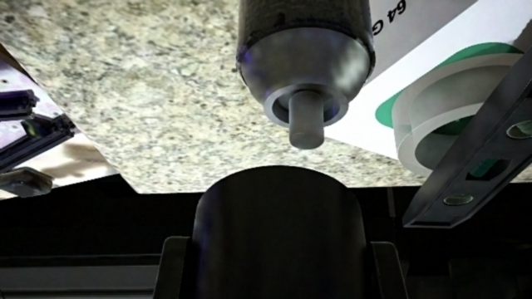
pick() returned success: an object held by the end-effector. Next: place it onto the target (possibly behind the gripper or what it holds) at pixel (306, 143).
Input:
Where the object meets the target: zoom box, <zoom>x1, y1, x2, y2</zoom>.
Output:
<zoom>180, 59, 420, 299</zoom>
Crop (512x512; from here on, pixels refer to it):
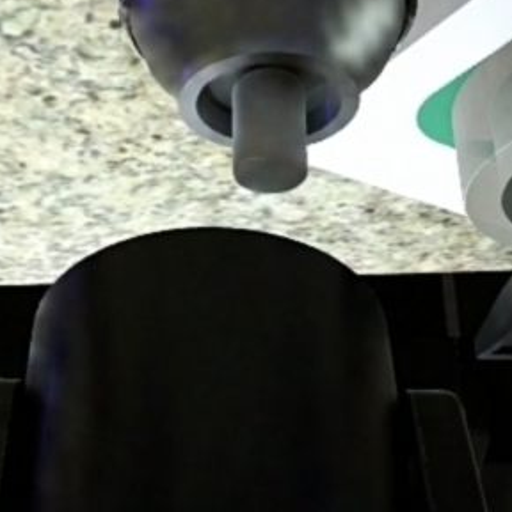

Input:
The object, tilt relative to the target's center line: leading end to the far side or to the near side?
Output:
Far side

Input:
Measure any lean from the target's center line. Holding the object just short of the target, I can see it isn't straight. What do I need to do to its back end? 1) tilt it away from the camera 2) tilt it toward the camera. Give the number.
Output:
1

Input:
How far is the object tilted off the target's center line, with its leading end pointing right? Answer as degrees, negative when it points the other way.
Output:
-1

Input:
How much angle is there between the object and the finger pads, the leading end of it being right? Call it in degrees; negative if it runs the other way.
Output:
0

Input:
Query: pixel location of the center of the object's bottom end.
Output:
(209, 343)

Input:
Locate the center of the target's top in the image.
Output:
(270, 179)

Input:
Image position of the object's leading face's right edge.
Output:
(386, 341)

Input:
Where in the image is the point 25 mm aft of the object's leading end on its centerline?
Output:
(209, 500)

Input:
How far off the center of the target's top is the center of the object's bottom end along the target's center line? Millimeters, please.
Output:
27.5 mm

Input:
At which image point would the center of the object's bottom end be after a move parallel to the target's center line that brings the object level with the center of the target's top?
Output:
(210, 179)

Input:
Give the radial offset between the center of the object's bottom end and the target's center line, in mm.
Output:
9.5 mm
